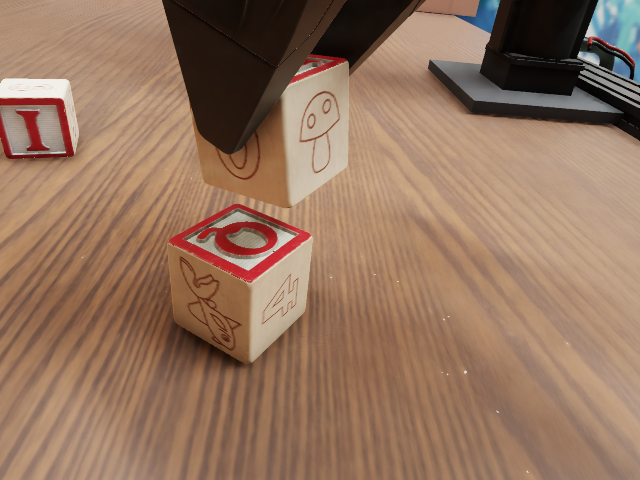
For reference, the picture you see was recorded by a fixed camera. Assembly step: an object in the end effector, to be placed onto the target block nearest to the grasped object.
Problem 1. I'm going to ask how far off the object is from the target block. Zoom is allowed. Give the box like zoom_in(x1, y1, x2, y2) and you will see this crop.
zoom_in(90, 0, 460, 370)
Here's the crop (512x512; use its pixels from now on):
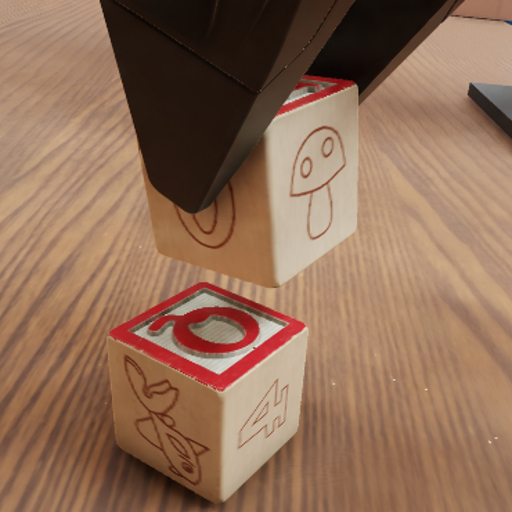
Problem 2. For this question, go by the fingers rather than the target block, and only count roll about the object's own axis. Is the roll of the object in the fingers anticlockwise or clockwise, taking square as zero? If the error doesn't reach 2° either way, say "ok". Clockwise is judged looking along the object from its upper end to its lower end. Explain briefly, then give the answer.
Across its lower end, its midline runs from x=203, y=226 to x=321, y=259
Square in the fingers, that would run from x=203, y=226 to x=321, y=258
So it's rolled about 0°
Answer: ok
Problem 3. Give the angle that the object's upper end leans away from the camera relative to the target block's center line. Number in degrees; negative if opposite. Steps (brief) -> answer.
Lower end at x=259, y=242
10 mm back along its center line: x=255, y=195
If it were straight, that would be at x=261, y=195
The difference has a component of 0.0 px nearer to the camera
At about 1.91 px/mm, that's 0.0 / 1.91 = 0.0 mm
Its upper end leans asin(0.0 / 10) = 0° that way
Answer: 0
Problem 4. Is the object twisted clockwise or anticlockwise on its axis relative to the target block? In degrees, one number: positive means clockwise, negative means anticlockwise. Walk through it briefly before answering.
Across its lower end, its midline runs from x=203, y=226 to x=321, y=259
Matched to the target block, that would run from x=202, y=227 to x=321, y=258
So it's rolled about 1° clockwise
Answer: 1
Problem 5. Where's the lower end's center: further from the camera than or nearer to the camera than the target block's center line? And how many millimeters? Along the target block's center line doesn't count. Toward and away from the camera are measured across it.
8.5 mm further
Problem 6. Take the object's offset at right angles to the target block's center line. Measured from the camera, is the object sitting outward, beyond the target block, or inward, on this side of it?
Outward
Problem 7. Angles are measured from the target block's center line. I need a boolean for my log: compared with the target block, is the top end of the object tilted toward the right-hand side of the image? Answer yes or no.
no
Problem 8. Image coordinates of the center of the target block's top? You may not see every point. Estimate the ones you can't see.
x=211, y=328
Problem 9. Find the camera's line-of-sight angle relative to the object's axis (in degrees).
65
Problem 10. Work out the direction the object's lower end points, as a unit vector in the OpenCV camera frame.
[0.02, 0.83, 0.55]
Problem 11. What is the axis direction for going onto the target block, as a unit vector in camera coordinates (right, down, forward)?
[-0.10, 0.84, 0.54]
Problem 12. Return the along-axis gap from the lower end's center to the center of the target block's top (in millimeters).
15.9
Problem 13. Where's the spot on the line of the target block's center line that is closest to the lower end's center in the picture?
x=211, y=258
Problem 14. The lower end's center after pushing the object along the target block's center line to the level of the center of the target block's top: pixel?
x=255, y=308
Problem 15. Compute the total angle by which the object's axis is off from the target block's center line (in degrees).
7
